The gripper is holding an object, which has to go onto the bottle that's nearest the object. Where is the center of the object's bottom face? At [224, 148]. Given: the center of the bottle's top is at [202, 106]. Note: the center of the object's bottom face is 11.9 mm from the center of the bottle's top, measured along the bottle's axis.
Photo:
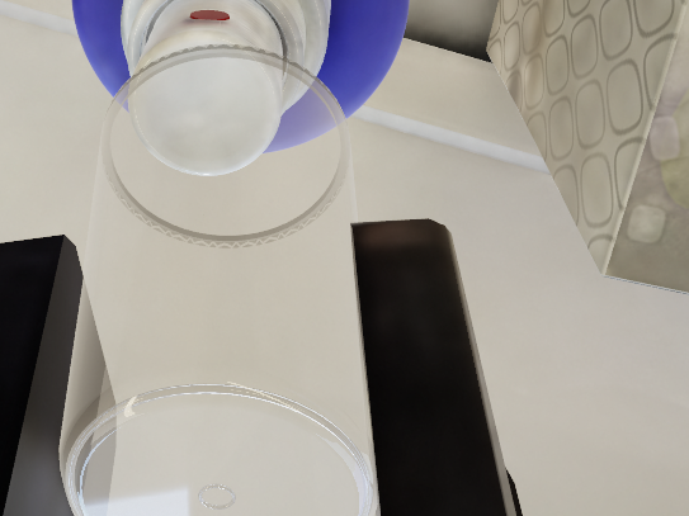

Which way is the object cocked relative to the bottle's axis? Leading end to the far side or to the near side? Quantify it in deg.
Near side, 15.9 degrees

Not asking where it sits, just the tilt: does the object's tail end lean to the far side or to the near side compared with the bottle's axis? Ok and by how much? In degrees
Far side, 15.9 degrees

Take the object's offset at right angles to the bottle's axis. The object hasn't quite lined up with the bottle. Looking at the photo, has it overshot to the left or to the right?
It has overshot to the right.

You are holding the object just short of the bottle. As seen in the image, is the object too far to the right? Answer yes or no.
Yes
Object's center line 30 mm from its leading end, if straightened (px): [188, 302]
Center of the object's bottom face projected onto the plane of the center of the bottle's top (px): [233, 109]
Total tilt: 17.7 degrees
